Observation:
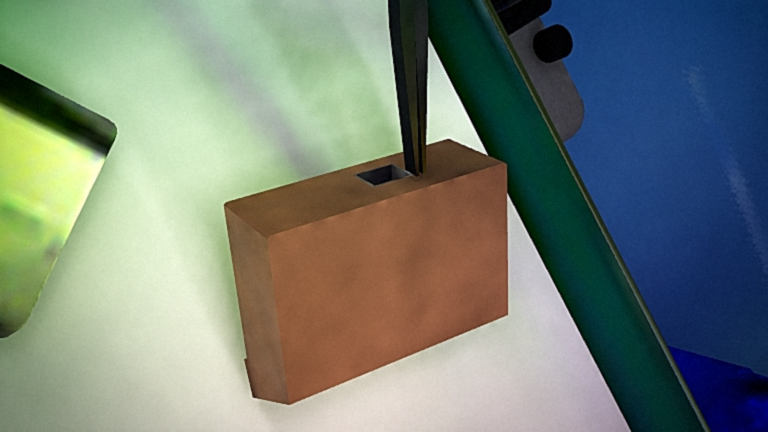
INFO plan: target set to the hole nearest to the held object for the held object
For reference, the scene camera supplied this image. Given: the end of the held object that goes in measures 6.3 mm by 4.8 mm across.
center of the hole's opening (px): (383, 174)
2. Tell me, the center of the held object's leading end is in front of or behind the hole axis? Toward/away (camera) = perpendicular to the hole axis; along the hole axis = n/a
in front
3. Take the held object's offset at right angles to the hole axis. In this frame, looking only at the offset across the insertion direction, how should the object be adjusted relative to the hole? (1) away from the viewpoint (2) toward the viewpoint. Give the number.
1
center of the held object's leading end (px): (415, 171)
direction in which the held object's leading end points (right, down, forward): [0.06, 0.88, 0.47]
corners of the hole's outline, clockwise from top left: (355, 174), (391, 164), (410, 174), (374, 185)
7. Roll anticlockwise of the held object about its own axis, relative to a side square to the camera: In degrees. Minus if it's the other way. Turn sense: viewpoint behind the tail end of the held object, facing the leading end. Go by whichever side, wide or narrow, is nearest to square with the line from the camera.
34
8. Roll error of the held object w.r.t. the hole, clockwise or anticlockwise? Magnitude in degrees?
anticlockwise, 1 deg
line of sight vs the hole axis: 68 deg
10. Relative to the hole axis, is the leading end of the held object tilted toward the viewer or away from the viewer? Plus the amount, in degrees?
away, 4 deg
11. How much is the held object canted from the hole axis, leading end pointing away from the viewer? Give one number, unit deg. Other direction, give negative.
4
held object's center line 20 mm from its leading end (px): (412, 94)
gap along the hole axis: 0.17 cm
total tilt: 4 deg
